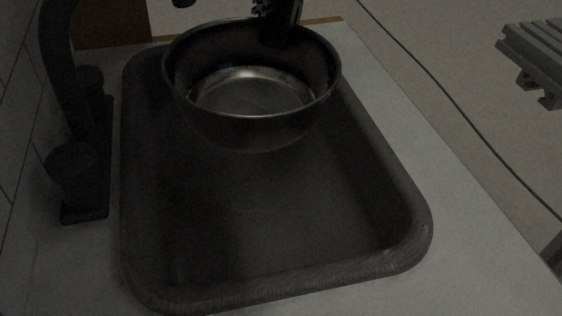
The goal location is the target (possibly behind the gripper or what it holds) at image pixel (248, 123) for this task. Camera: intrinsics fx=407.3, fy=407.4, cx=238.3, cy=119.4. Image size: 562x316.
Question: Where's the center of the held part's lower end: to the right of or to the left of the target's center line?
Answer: Right

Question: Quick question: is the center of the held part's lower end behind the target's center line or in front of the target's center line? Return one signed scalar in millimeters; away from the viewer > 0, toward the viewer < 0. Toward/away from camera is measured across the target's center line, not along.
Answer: +12.5

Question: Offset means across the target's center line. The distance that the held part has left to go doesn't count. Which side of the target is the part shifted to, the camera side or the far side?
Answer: The far side, 12.5 mm.

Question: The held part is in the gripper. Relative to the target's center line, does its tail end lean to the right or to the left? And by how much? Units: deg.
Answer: 0°
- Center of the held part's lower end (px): (250, 111)
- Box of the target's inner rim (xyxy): [132, 32, 439, 301]
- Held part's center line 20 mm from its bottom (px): (250, 90)
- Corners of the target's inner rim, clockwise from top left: (132, 52), (306, 32), (439, 241), (135, 301)
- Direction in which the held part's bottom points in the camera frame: [0.02, 0.75, 0.67]
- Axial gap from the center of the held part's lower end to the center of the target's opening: 0.3 mm
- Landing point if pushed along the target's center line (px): (250, 112)
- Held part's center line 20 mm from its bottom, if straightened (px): (250, 90)
